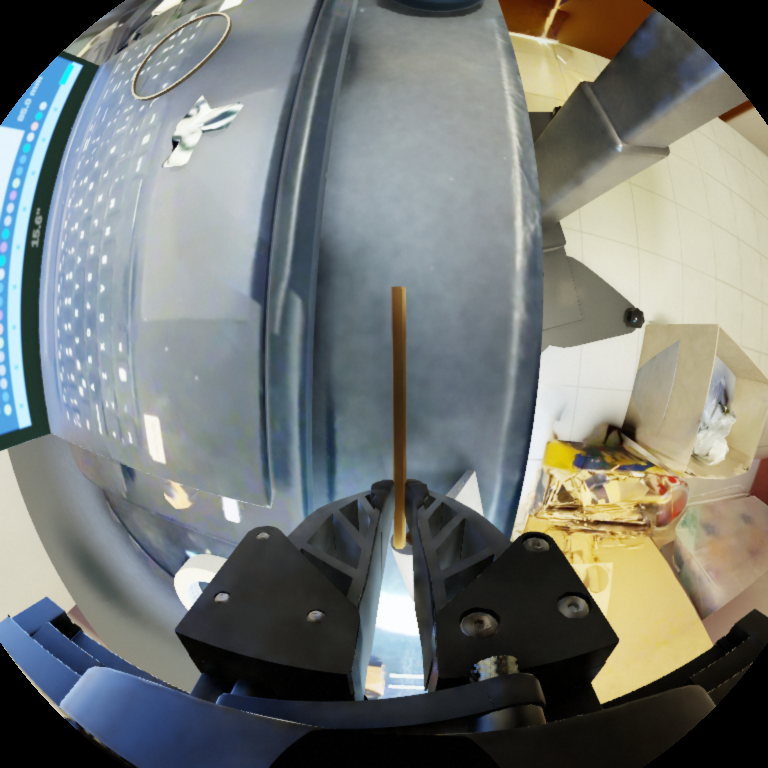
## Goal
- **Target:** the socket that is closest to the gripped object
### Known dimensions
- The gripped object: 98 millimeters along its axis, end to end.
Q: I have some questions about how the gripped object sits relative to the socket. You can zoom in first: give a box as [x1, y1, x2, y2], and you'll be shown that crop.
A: [330, 480, 460, 610]
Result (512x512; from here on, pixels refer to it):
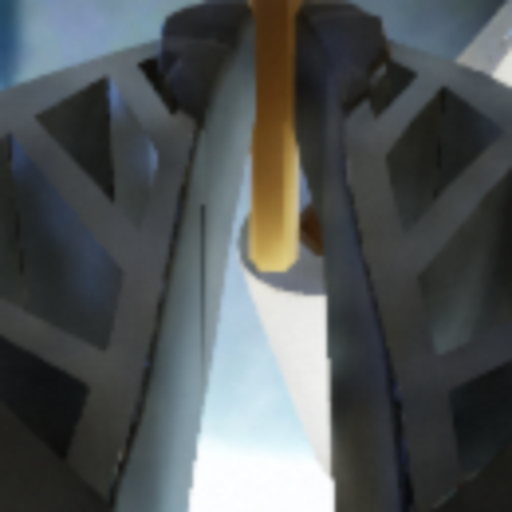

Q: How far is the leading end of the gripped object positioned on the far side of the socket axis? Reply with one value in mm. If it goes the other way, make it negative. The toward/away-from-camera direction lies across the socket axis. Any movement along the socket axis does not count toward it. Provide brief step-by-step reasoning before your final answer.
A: Leading end at (273, 258), socket at (347, 219)
Gap along the axis ≈ 2.8 mm
Pushed straight in, it lands at (280, 277)
Its miss has a component of 35.2 px to the near side
Scale that way ≈ 5.63 px/mm
Offset = 35.2 / 5.63 = 6.3 mm
Answer: -6.3

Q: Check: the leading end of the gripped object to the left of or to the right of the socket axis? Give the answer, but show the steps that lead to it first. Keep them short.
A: Leading end at (273, 258), socket at (347, 219)
Gap along the axis ≈ 2.8 mm
Pushed straight in, it lands at (280, 277)
Its miss has a component of 81.6 px left
Scale that way ≈ 9.45 px/mm
Offset = 81.6 / 9.45 = 8.6 mm
Answer: Left

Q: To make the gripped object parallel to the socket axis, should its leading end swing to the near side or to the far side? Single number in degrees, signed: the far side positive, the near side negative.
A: -3

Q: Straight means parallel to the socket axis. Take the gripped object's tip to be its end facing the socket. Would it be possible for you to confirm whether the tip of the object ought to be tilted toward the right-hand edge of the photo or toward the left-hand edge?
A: It ought to be tilted toward the right-hand edge.

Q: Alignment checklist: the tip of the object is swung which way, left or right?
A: left

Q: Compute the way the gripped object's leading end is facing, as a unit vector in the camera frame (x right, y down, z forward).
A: [0.02, 0.98, 0.20]

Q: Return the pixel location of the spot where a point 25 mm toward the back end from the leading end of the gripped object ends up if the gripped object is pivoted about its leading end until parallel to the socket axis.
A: (205, 64)

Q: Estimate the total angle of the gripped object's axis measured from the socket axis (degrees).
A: 15°
